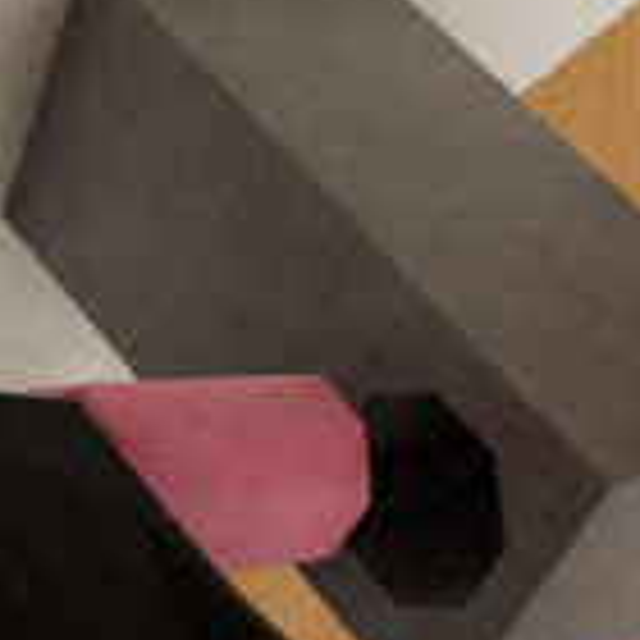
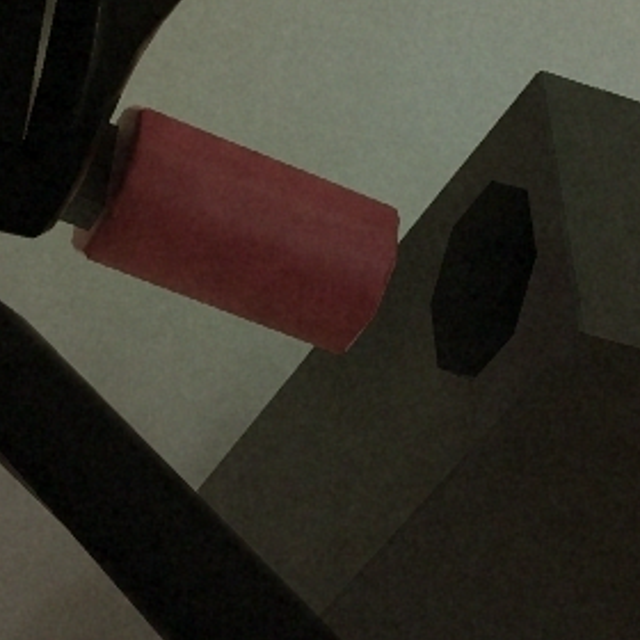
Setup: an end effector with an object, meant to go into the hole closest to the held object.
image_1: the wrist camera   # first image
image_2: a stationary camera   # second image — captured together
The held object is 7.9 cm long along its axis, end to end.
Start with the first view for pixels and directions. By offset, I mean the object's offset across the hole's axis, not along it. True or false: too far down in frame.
False

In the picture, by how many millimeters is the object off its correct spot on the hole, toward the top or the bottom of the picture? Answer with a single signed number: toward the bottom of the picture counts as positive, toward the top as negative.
-7 mm

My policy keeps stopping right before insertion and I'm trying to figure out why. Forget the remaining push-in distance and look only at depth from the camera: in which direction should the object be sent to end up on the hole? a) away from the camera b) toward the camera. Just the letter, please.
b

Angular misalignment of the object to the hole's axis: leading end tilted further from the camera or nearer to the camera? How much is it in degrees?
7° further

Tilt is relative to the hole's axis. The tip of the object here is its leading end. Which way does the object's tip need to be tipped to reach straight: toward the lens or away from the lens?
Toward the lens, by 7°.

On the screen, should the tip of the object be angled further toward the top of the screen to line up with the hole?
Yes

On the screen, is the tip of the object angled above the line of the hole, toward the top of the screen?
No

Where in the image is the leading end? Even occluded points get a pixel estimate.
(303, 466)

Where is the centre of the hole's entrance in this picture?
(414, 501)

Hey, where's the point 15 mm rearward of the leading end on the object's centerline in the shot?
(205, 476)

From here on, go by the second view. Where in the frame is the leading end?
(365, 280)

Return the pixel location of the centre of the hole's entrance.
(481, 279)

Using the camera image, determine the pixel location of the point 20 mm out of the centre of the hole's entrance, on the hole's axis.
(336, 239)

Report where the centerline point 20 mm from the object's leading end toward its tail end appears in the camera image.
(217, 222)

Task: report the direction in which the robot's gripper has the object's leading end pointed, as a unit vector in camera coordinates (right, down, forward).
[0.87, 0.36, 0.33]

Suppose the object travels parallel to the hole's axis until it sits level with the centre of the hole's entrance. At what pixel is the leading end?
(451, 303)

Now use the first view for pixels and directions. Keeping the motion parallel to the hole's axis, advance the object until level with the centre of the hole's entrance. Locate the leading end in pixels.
(380, 446)
